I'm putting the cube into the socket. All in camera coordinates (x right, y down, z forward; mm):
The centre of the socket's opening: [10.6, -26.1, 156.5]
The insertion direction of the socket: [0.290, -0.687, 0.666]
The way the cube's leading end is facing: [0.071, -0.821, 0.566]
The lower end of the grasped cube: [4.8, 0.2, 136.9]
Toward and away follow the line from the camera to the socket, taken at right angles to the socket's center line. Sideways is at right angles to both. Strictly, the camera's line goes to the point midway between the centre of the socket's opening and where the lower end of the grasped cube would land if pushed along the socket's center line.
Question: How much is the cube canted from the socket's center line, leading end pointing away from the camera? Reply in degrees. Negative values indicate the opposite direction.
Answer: -6

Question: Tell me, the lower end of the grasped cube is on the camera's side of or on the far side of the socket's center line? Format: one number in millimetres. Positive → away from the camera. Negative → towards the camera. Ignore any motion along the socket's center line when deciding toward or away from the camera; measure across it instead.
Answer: 3.1

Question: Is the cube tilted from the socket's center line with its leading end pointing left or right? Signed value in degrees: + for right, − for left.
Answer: -15

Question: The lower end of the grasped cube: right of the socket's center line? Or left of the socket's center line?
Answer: right
